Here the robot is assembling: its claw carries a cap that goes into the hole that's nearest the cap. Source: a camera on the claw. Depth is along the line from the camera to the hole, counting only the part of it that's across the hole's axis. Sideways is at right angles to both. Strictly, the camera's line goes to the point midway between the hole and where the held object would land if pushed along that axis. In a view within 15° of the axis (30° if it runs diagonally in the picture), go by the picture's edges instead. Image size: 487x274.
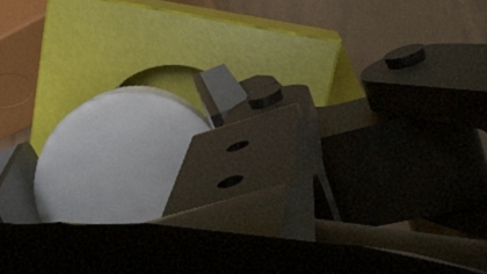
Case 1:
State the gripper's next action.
Swing the cap's tail end 3° left and 11° to the far side, pivoting on its leading end. Move the cap 4.1 mm right and 2.2 mm to the far side. Then push it straight in.
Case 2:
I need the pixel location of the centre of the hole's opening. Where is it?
(174, 148)
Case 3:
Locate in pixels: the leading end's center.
(137, 174)
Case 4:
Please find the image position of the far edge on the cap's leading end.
(93, 248)
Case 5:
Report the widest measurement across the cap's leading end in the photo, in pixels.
178 px
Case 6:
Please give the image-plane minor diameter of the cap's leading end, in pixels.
174 px
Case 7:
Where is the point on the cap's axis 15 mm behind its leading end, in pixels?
(133, 187)
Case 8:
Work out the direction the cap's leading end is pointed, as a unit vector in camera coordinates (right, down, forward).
[0.07, -0.11, 0.99]
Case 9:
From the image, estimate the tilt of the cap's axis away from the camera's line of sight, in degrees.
10°
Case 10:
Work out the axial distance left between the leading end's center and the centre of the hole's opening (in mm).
35.5 mm
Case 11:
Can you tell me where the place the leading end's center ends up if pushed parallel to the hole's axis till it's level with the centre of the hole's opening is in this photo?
(164, 133)
